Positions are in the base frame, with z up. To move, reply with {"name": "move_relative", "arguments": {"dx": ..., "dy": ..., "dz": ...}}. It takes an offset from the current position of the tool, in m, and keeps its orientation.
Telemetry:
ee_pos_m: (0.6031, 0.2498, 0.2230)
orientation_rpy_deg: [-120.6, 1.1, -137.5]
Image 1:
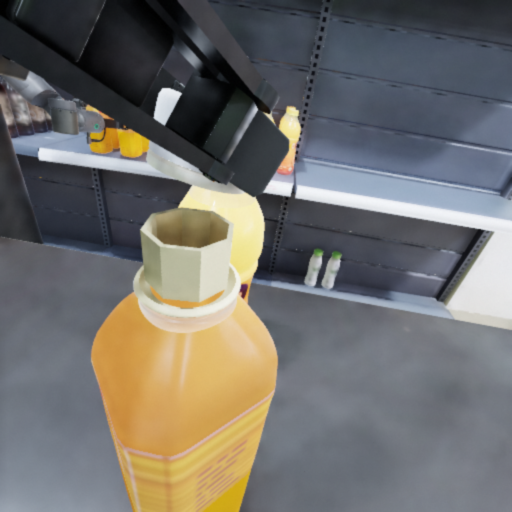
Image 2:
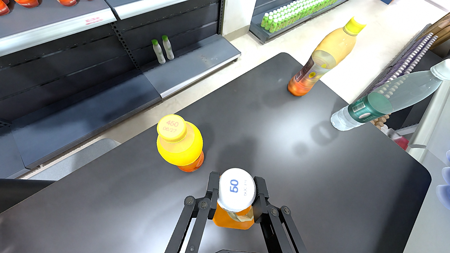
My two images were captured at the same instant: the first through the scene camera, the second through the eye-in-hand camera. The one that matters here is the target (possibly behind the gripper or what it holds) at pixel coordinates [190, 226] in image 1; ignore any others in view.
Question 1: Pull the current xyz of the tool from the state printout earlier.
(0.6031, 0.2498, 0.2230)
